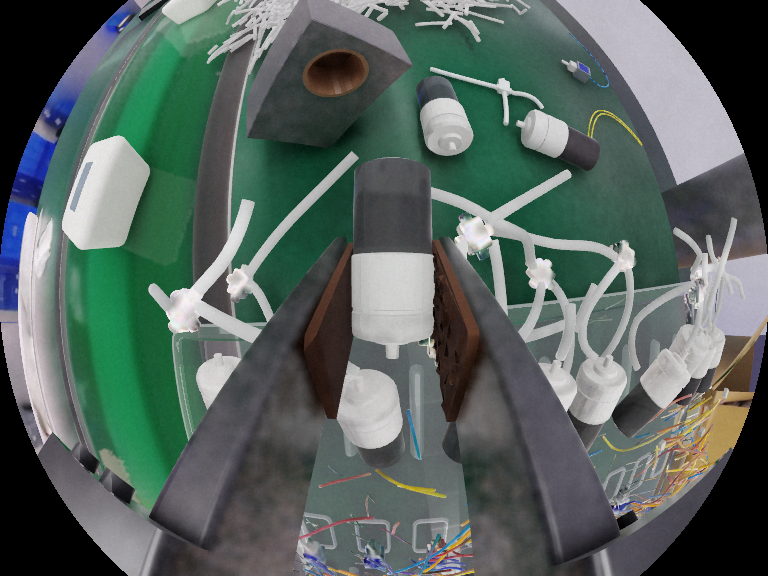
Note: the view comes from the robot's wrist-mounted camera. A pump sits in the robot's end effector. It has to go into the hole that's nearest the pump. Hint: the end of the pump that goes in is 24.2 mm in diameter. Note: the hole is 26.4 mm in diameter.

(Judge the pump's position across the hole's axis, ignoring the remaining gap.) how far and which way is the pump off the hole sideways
10.1 mm right
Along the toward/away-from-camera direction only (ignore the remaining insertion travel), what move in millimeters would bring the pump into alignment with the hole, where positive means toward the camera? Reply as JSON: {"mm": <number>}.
{"mm": -5.6}
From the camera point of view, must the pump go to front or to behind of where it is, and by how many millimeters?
To behind, 5.6 mm
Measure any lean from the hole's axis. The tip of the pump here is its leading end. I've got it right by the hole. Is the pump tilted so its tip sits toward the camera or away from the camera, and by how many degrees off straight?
Tip toward the camera, 6°
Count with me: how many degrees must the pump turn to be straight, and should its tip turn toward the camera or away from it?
6 degrees, away from the camera.
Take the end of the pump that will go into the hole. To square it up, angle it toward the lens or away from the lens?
Away from the lens
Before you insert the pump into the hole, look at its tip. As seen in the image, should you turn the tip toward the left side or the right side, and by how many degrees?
The left side, 15 degrees
